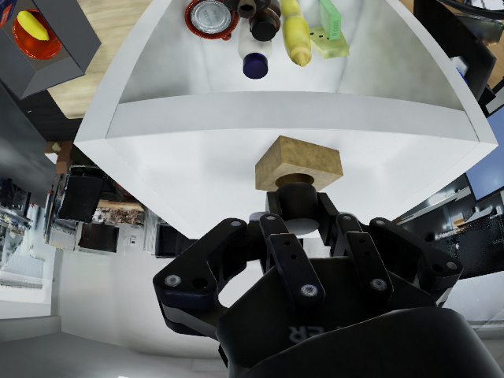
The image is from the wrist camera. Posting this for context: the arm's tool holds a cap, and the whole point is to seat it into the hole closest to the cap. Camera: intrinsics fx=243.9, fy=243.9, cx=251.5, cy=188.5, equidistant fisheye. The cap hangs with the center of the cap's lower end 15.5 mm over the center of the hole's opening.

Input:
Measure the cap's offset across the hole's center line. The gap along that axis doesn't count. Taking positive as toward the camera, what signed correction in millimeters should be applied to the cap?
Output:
-14.1 mm
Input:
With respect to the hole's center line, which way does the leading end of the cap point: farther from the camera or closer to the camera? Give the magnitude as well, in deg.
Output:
11° farther
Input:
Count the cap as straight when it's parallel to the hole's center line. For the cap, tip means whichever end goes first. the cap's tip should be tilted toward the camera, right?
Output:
yes
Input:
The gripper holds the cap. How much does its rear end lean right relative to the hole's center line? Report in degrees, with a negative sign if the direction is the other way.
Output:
1
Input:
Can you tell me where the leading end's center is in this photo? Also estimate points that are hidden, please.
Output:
(295, 193)
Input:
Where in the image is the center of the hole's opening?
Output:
(294, 182)
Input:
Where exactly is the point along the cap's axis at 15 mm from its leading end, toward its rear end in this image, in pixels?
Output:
(297, 212)
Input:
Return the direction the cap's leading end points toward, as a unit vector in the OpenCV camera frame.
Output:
[0.02, -0.83, 0.56]
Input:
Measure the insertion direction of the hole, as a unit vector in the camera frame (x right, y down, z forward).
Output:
[0.00, -0.92, 0.39]
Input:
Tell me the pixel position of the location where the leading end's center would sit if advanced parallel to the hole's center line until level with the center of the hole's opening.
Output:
(293, 174)
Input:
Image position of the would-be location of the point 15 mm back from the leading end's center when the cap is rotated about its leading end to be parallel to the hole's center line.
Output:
(296, 214)
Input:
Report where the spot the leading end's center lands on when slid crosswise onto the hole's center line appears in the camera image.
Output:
(296, 200)
